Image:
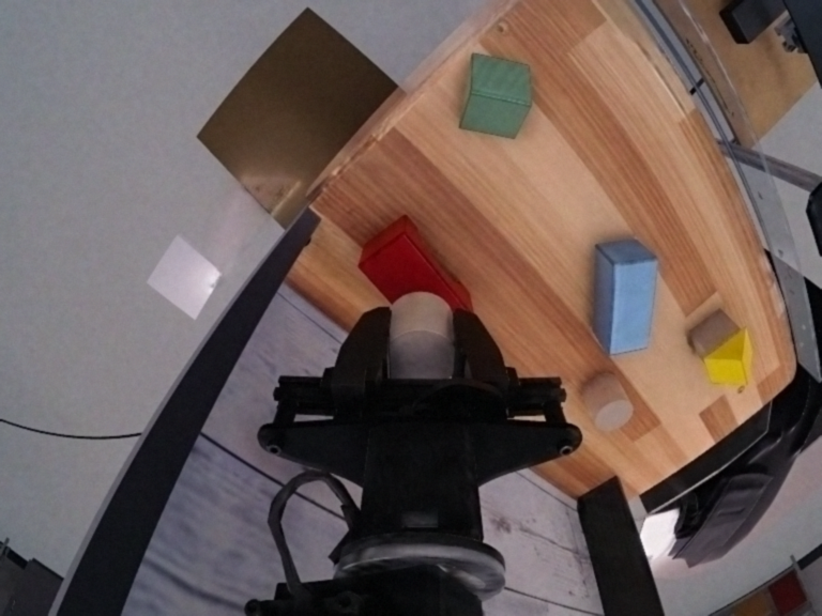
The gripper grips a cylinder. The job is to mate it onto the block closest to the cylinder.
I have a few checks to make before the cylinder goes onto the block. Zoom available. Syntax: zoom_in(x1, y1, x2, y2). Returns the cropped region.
zoom_in(300, 160, 540, 400)
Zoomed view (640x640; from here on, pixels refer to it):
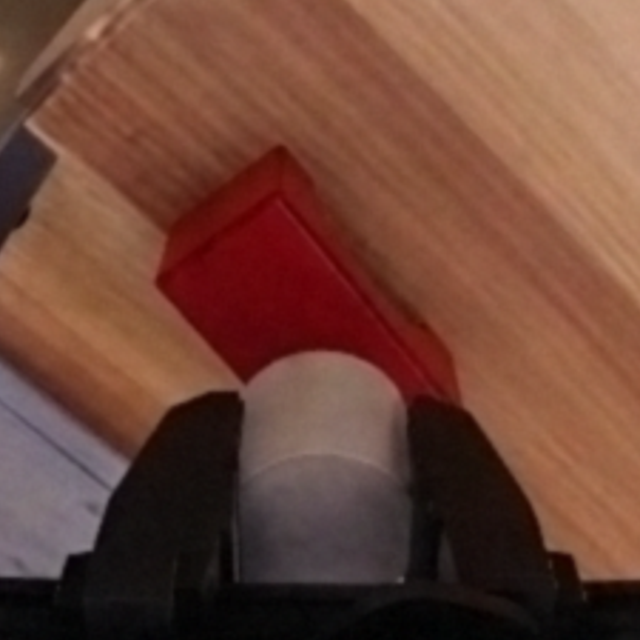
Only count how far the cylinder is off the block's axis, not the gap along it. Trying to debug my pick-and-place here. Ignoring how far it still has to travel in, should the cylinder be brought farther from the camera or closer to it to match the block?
Farther
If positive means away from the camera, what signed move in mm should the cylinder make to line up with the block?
+2.3 mm
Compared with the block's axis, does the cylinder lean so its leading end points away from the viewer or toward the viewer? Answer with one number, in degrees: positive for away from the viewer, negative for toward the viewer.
-1
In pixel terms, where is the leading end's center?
(320, 426)
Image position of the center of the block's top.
(316, 358)
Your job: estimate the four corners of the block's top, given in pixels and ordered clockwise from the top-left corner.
(149, 284), (278, 189), (471, 427), (347, 503)
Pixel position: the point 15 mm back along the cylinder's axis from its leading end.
(320, 479)
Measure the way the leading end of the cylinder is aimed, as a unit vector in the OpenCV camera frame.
[0.02, -0.51, 0.86]
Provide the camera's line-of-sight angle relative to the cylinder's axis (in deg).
32
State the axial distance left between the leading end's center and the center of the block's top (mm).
27.8
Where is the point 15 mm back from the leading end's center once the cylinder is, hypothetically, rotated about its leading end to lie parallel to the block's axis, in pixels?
(321, 478)
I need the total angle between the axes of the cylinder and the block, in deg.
1
